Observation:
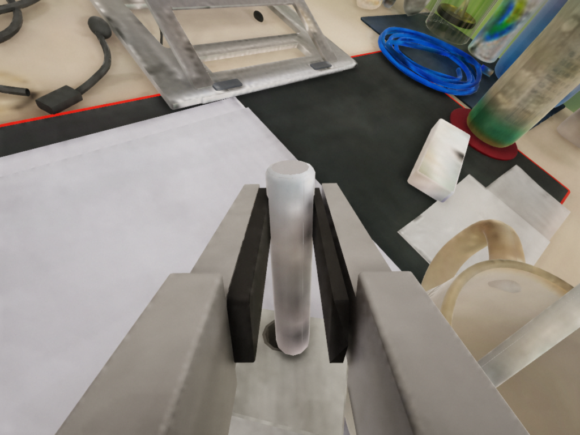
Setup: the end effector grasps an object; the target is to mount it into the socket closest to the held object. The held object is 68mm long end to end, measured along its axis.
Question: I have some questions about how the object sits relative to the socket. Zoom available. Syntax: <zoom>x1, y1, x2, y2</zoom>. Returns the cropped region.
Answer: <zoom>190, 195, 430, 435</zoom>
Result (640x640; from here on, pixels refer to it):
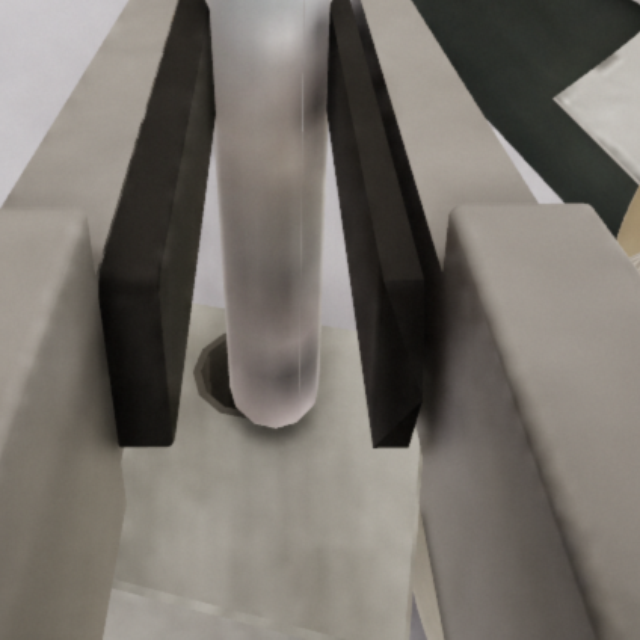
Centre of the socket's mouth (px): (250, 370)
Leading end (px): (274, 391)
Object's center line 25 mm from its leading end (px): (272, 261)
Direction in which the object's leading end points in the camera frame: [0.01, 0.84, 0.54]
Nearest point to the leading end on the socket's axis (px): (250, 345)
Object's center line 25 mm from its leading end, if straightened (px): (273, 244)
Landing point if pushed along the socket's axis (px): (274, 417)
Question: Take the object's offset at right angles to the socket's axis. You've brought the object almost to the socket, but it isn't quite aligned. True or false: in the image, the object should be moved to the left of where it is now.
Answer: True
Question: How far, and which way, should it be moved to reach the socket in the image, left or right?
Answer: 3 mm left
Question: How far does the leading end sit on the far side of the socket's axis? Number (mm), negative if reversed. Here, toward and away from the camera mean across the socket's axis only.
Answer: -8
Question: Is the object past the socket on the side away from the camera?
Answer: No
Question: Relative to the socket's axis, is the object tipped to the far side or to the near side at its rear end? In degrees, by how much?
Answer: Near side, 7°
